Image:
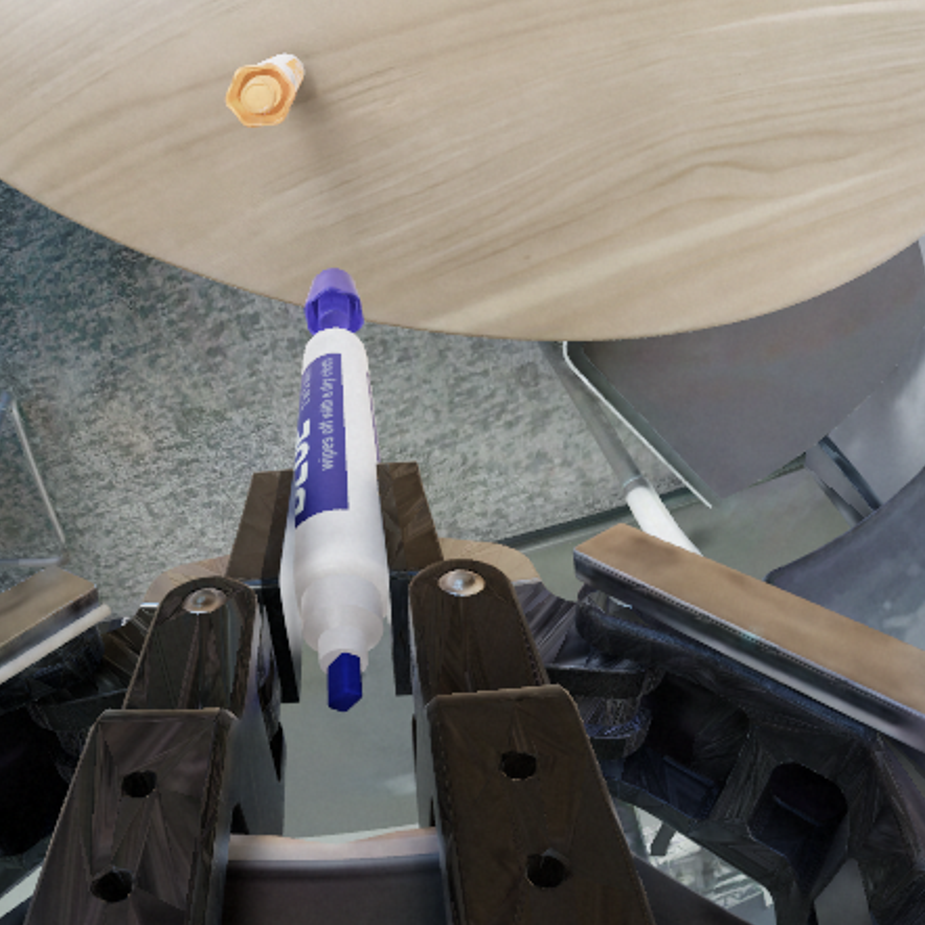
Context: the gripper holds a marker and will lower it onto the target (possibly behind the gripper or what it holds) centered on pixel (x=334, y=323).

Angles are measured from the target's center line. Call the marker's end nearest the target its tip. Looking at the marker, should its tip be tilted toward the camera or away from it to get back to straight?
toward
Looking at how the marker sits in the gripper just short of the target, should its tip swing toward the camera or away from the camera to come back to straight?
Its tip should swing 5° toward the camera.
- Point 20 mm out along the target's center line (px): (335, 354)
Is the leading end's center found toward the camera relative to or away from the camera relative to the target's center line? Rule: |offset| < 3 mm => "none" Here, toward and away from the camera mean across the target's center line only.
none
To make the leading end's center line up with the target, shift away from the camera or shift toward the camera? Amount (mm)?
2 mm away
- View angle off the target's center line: 26°
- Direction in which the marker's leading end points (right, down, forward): [-0.03, -0.52, 0.85]
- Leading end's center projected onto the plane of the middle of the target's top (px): (333, 317)
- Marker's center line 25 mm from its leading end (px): (336, 398)
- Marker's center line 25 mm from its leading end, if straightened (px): (336, 406)
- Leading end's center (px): (334, 356)
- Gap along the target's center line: 25 mm
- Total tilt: 5°
